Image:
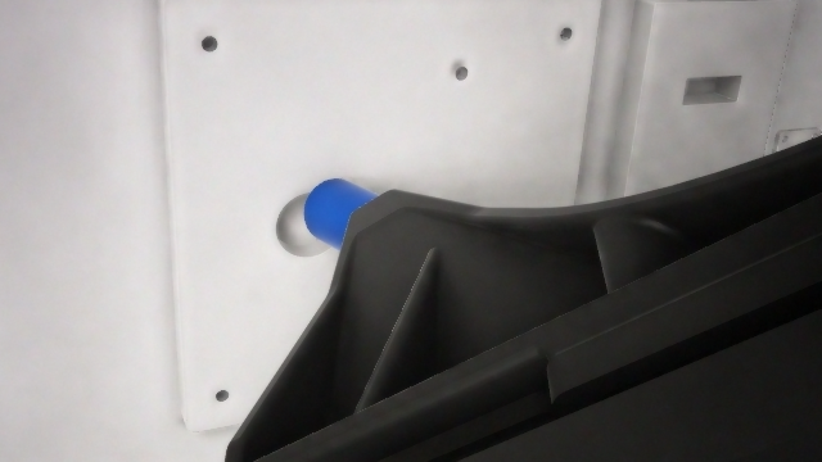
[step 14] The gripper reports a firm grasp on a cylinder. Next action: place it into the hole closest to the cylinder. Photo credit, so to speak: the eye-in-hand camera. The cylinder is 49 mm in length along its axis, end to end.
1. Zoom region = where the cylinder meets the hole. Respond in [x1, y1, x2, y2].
[230, 120, 420, 310]
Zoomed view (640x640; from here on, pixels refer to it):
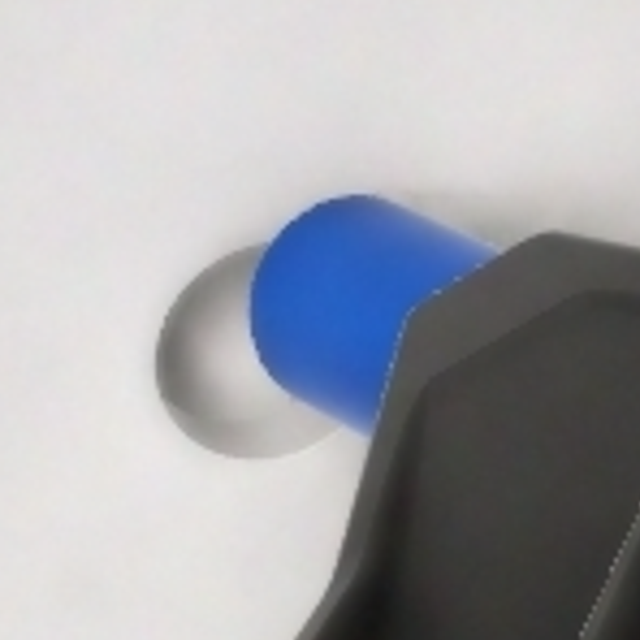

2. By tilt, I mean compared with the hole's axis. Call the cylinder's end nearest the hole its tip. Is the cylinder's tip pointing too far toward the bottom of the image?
Yes

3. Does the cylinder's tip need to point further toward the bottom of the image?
No

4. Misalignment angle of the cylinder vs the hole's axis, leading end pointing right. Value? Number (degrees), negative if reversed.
-8

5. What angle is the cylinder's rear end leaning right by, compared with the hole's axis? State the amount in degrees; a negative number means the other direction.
+8

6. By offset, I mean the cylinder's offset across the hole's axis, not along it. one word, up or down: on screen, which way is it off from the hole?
up

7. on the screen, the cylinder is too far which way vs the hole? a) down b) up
b

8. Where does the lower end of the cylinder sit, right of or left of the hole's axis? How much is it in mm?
Right, 5.2 mm

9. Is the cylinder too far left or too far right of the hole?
right
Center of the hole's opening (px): [271, 353]
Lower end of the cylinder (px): [346, 301]
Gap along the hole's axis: 2.4 mm
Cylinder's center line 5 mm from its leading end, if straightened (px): [368, 326]
